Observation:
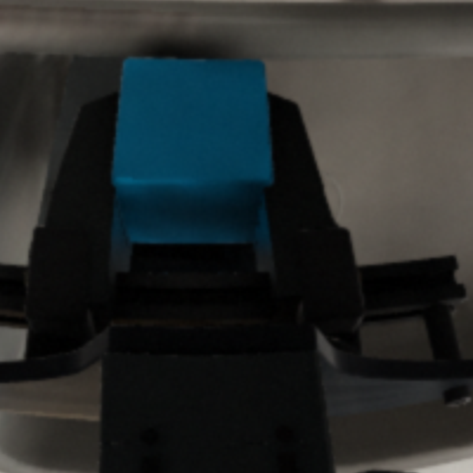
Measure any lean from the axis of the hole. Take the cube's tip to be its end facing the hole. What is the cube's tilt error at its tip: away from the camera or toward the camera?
The tip is off by 6° away from the camera.
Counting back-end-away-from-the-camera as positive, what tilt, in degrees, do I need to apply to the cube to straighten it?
6 degrees
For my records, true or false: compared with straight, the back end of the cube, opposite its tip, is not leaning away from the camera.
True
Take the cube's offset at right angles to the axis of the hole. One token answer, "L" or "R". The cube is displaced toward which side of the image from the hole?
R
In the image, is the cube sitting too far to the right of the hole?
Yes
